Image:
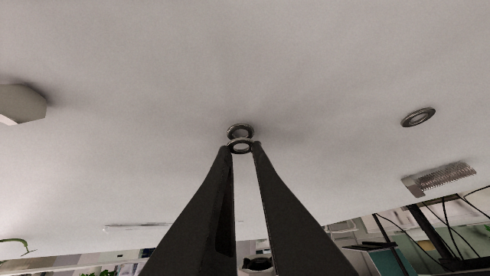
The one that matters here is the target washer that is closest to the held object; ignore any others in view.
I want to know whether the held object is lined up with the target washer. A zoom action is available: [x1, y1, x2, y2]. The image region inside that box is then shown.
[200, 90, 300, 190]
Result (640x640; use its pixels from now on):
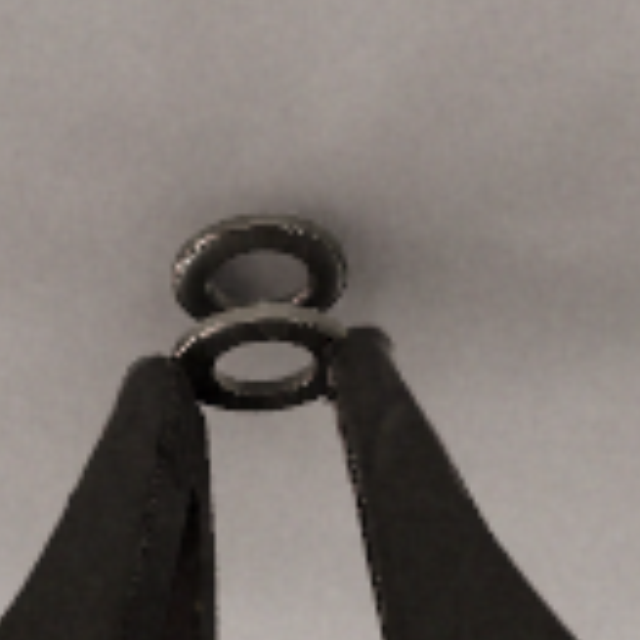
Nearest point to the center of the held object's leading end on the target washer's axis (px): (266, 343)
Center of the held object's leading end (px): (263, 354)

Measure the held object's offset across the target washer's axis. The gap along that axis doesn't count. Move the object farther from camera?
No

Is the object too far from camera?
Yes
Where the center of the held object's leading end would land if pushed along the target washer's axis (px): (257, 297)
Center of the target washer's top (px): (260, 285)
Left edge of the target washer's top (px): (171, 294)
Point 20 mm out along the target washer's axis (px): (276, 444)
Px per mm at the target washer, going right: 9.0
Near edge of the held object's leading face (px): (258, 303)

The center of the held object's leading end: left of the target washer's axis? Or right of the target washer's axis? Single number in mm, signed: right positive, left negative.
-0.5
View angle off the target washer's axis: 51.6°
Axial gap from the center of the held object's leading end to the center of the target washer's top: 7.8 mm
